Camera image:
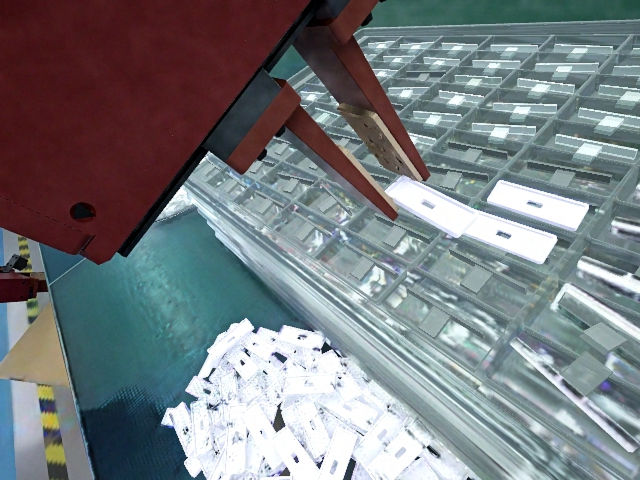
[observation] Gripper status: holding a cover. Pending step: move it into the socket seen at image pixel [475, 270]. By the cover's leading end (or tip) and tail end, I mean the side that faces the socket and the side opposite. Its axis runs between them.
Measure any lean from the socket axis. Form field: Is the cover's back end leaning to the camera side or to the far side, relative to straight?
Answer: The back end leans 5° to the camera side.
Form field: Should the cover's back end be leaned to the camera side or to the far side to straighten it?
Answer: The back end should be leaned 5° to the far side.
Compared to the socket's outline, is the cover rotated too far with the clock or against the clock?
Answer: with
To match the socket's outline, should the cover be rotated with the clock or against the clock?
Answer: against
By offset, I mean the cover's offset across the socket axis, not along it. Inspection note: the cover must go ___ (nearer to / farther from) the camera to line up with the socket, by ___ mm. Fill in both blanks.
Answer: Nearer to, 13.1 mm
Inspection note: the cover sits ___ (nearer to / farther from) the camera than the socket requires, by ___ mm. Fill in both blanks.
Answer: Farther from, 13.1 mm
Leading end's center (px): [428, 206]
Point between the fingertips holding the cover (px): [392, 187]
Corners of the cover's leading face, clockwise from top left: [384, 197], [404, 179], [480, 217], [457, 239]
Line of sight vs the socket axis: 36°
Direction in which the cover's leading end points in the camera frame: [0.34, 0.59, 0.74]
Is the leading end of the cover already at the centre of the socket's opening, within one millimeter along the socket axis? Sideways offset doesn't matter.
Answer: No
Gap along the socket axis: 24.5 mm
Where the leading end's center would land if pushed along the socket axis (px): [434, 247]
